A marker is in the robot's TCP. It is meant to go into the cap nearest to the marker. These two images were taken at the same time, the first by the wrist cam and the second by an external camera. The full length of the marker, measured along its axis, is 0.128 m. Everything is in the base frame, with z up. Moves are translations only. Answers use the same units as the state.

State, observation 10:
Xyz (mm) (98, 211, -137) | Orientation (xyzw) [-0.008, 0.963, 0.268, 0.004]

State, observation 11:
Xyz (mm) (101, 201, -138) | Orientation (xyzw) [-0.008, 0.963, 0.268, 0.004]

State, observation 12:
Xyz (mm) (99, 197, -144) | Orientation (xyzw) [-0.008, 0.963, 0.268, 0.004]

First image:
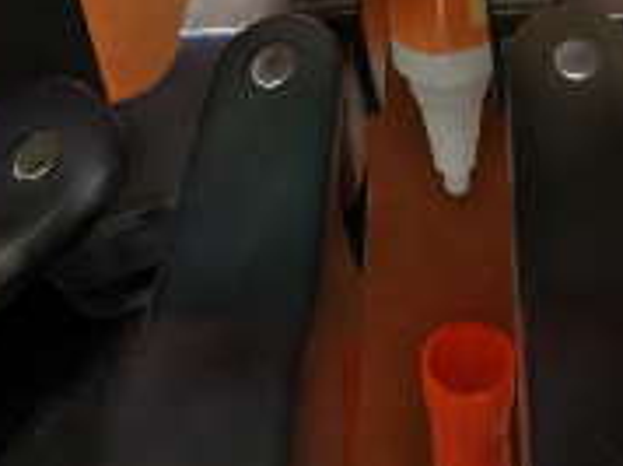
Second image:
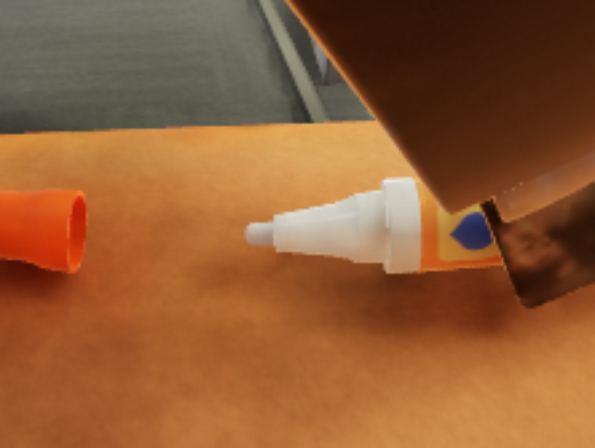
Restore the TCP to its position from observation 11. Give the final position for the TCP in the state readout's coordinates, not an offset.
(101, 201, -138)
